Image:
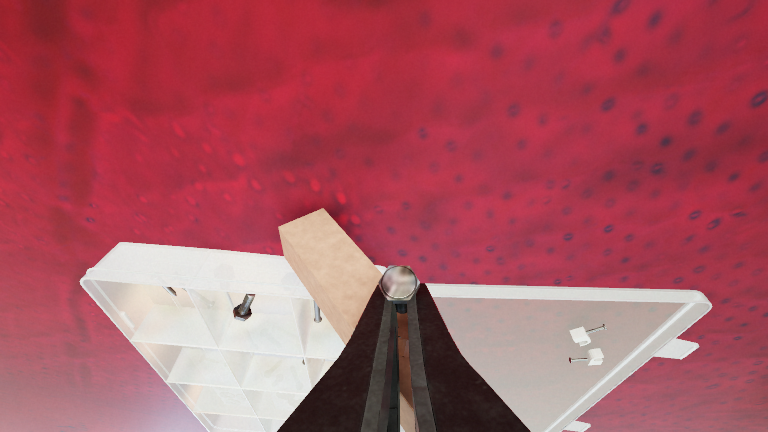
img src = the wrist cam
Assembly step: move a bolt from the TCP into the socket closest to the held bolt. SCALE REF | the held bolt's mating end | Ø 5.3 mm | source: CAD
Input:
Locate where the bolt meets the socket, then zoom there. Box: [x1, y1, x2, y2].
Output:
[320, 210, 500, 390]
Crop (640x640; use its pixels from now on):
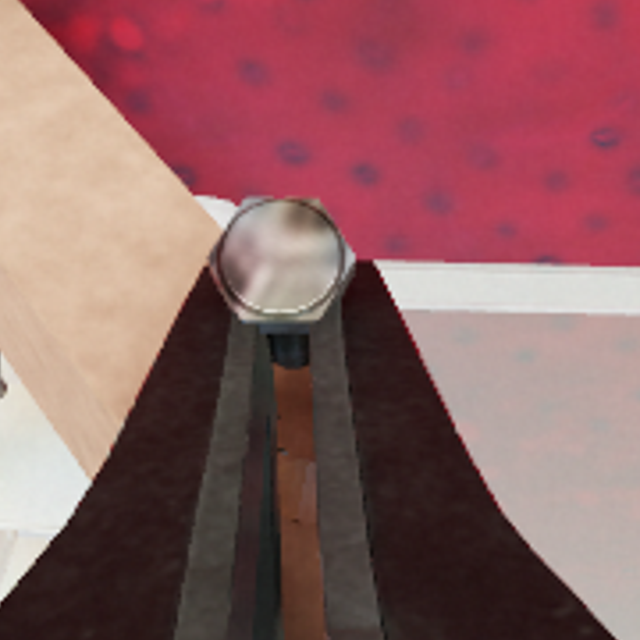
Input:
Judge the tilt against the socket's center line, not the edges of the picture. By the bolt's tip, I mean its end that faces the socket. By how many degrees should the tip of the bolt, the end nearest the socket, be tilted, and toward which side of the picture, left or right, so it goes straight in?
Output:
5° to the left
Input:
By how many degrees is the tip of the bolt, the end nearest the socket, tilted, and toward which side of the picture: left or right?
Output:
5° to the right
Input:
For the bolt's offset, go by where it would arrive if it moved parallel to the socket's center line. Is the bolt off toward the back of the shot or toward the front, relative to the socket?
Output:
Toward the back
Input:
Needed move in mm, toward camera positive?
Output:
5.5 mm
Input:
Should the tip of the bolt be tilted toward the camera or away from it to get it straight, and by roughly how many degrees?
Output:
Toward the camera, 16°
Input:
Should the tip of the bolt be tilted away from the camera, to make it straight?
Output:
No
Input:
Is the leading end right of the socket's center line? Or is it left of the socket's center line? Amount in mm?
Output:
Left, 3.2 mm
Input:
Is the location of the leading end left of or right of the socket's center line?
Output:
Left
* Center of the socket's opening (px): [302, 491]
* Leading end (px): [292, 344]
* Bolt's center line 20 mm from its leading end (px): [280, 256]
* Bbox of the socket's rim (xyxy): [269, 459, 335, 524]
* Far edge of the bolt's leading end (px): [297, 315]
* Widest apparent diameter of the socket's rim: 69 px
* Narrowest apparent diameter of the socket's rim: 62 px
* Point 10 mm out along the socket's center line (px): [313, 436]
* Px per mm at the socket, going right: 10.9
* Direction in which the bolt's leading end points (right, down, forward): [0.09, 0.54, 0.84]
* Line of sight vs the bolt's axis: 19 degrees
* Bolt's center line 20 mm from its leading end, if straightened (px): [316, 200]
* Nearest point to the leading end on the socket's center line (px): [319, 407]
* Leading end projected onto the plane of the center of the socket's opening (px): [278, 430]
